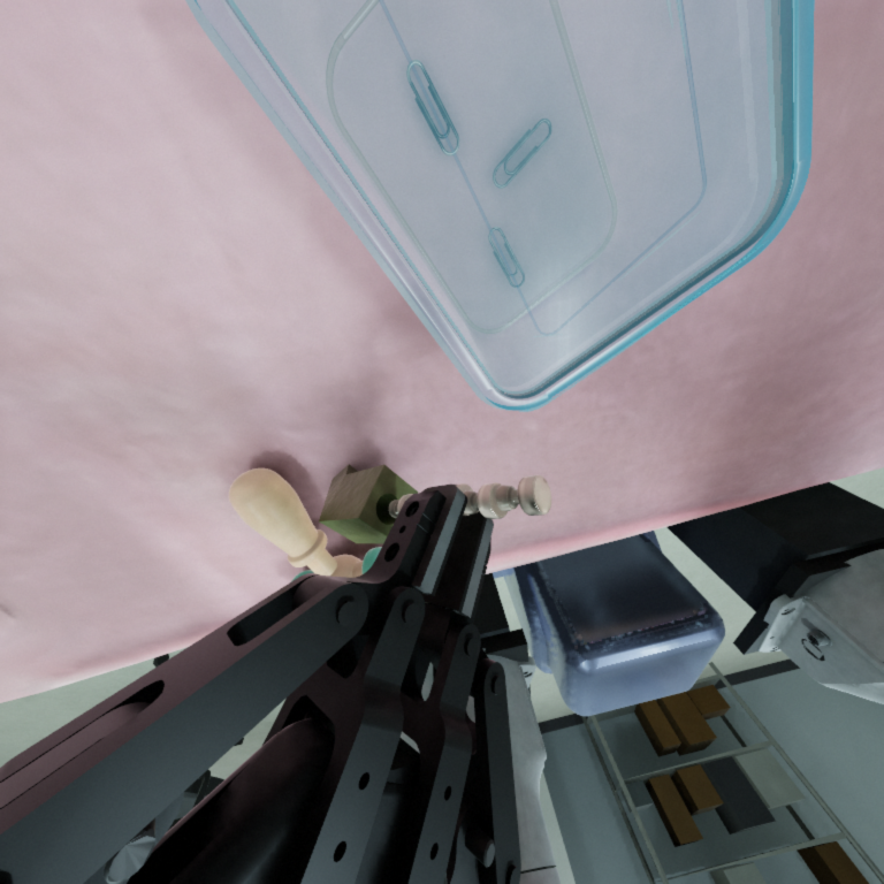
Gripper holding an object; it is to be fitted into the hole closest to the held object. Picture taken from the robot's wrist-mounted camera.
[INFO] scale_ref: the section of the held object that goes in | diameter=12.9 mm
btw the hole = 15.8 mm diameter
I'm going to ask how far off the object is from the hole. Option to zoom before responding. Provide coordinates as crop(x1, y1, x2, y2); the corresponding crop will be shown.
crop(340, 460, 460, 580)
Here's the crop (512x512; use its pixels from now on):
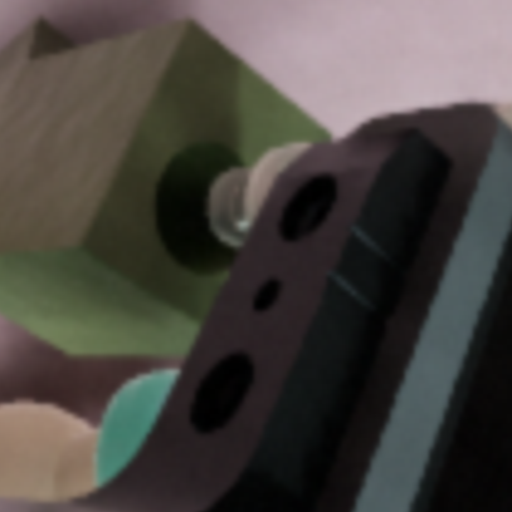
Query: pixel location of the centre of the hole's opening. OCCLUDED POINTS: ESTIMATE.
[208, 207]
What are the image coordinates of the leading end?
[233, 208]
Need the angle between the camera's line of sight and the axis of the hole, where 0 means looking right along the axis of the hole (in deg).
38°
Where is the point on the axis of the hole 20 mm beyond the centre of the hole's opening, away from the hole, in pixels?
[320, 195]
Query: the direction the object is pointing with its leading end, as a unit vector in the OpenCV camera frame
[-0.70, 0.21, 0.68]
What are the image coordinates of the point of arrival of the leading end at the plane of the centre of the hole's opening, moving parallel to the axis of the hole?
[220, 209]
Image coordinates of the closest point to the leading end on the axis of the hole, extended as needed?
[221, 206]
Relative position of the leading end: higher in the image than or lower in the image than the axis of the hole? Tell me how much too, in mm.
Lower, 0.4 mm
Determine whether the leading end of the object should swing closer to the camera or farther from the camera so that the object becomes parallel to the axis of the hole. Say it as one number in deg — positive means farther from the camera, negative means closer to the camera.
-4
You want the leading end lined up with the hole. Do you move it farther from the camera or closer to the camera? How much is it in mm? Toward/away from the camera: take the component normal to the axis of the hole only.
Closer, 1.8 mm
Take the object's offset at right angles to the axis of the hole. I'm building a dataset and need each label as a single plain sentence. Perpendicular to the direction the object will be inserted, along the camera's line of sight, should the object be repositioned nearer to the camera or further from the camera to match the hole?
It should be repositioned nearer to the camera.
